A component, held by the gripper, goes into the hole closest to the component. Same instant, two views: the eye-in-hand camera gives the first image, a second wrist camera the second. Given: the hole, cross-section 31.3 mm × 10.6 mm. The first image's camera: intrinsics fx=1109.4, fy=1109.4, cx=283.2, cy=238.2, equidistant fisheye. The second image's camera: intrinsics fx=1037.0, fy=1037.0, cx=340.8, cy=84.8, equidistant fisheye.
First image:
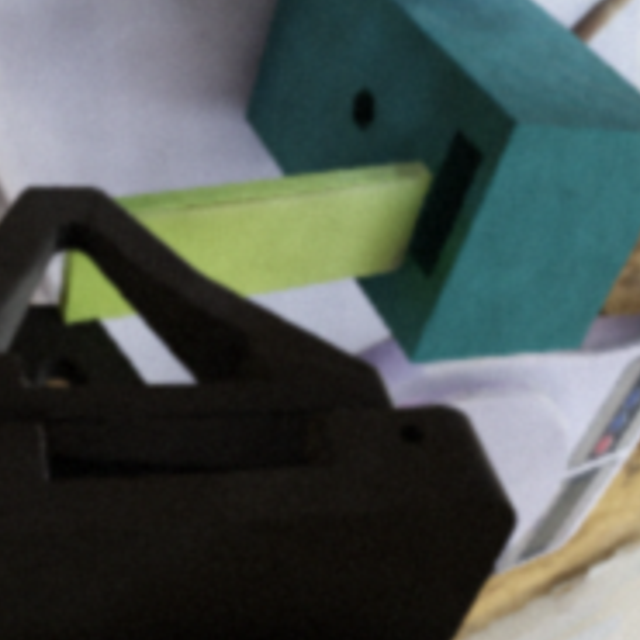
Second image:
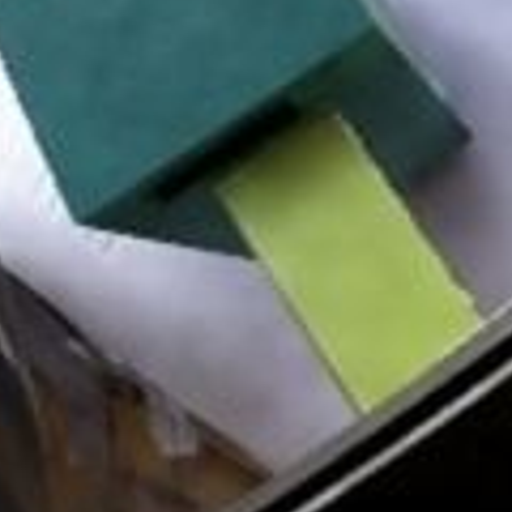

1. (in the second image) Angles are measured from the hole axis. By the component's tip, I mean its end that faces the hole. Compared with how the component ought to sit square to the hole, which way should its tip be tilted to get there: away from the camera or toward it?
Toward it
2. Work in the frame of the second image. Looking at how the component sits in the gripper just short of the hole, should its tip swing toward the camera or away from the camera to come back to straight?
Its tip should swing 6.1° toward the camera.
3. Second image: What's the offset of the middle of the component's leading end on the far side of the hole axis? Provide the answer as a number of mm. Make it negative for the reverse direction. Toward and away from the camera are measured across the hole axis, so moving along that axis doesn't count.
4.2
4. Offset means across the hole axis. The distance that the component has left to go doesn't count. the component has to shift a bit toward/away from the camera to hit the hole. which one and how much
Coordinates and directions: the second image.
toward, 4.2 mm
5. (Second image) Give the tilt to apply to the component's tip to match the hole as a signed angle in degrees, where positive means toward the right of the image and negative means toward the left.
+3.4°
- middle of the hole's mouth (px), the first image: [443, 205]
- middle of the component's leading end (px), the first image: [409, 216]
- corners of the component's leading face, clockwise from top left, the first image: [420, 161], [432, 174], [398, 269], [387, 256]
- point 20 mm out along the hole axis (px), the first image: [361, 204]
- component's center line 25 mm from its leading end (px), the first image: [308, 231]
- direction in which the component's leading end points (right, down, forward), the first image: [0.87, -0.13, 0.48]
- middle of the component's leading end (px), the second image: [274, 148]
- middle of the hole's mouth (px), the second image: [221, 154]
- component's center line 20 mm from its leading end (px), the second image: [333, 238]
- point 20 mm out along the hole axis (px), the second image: [275, 253]
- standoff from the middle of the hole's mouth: 2.2 mm
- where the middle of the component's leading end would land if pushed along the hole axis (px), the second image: [268, 138]
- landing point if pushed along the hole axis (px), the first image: [417, 216]
